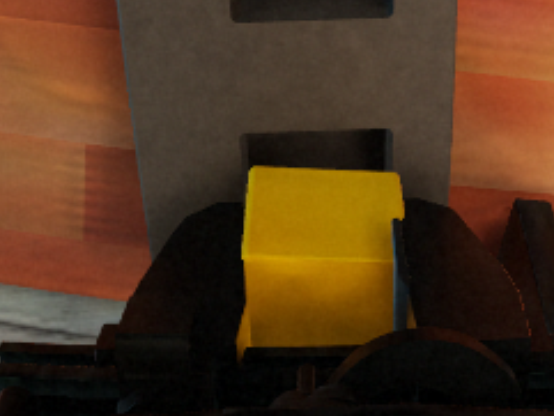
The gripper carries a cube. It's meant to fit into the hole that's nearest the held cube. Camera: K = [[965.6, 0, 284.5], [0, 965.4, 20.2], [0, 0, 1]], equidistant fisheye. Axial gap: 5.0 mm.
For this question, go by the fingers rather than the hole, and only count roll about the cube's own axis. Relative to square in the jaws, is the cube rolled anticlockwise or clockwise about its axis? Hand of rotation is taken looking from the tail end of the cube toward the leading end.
clockwise
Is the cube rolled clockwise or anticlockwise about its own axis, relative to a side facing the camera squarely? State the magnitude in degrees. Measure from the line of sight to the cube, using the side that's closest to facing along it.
clockwise, 5 degrees
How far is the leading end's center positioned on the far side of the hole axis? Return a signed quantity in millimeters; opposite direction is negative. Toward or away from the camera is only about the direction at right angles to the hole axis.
+4.4
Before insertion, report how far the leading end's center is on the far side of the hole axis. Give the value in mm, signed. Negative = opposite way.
+4.4
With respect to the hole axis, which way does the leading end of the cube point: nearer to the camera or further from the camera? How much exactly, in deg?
0 degrees
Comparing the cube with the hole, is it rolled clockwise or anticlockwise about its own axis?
clockwise
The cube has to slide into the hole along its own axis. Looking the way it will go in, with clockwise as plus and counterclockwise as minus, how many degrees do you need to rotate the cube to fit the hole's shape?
-5°
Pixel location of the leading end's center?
(320,227)
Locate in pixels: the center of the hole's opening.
(317,194)
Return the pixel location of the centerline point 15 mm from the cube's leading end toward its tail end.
(320,275)
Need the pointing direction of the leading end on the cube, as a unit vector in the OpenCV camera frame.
[0.02, -0.42, 0.91]
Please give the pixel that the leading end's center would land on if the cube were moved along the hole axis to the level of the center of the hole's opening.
(319,212)
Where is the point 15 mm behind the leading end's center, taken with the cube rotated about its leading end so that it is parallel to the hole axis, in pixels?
(321,275)
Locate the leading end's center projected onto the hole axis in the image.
(318,209)
